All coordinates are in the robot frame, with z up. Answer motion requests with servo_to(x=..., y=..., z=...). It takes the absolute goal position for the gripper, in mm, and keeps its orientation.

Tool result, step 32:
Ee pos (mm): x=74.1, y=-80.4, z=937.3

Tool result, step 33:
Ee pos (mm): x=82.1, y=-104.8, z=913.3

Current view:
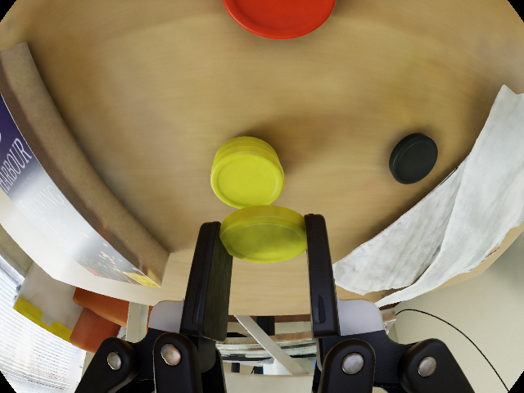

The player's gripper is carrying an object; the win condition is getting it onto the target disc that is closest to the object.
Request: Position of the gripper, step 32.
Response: x=74.1, y=-80.4, z=937.3
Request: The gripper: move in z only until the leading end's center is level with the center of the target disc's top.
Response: servo_to(x=82.1, y=-104.8, z=890.4)
